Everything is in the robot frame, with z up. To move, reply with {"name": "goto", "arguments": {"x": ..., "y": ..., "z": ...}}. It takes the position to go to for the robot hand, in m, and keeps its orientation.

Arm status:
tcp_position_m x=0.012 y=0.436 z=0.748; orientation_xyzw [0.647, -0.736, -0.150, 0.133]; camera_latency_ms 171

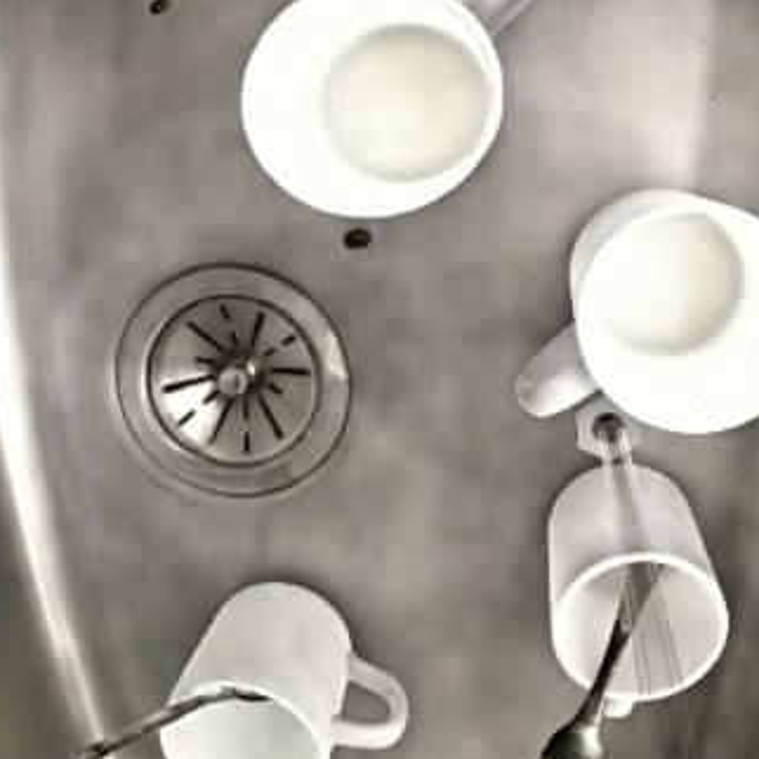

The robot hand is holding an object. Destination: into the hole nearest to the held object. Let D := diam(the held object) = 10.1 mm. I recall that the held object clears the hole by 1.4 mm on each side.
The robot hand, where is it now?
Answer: x=0.012 y=0.436 z=0.748
